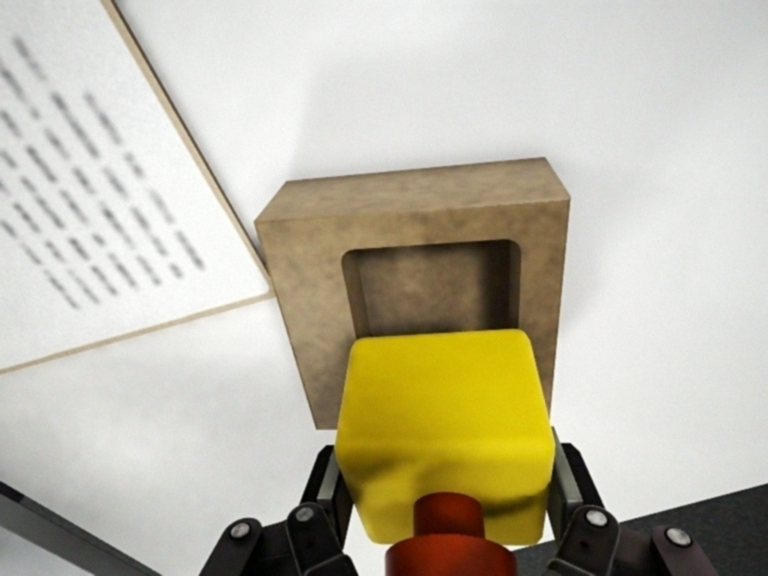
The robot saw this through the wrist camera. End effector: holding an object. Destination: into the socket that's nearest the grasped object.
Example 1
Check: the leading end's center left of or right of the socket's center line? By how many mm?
4 mm right
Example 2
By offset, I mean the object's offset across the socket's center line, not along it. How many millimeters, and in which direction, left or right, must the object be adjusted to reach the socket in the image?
4 mm, left
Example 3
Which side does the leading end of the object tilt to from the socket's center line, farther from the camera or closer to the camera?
Closer
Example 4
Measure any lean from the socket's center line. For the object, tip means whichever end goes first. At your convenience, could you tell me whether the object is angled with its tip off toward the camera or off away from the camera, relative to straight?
Toward
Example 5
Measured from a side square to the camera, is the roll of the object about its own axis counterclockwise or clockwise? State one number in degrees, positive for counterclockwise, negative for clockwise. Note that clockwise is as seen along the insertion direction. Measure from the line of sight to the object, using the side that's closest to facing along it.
3
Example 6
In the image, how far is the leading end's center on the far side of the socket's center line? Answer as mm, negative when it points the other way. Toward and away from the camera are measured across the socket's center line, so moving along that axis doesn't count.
28
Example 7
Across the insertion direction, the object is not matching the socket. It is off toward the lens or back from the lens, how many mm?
Back from the lens, 28 mm.
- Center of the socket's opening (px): [433, 318]
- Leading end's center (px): [442, 383]
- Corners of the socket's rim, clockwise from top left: [338, 250], [521, 237], [516, 377], [364, 380]
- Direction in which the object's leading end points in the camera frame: [0.07, -0.63, 0.77]
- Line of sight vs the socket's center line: 36 degrees
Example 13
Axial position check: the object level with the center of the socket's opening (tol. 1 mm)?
No
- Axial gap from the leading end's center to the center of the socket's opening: 10 mm
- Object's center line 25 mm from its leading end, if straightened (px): [443, 428]
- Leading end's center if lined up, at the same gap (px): [433, 332]
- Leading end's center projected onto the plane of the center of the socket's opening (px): [442, 367]
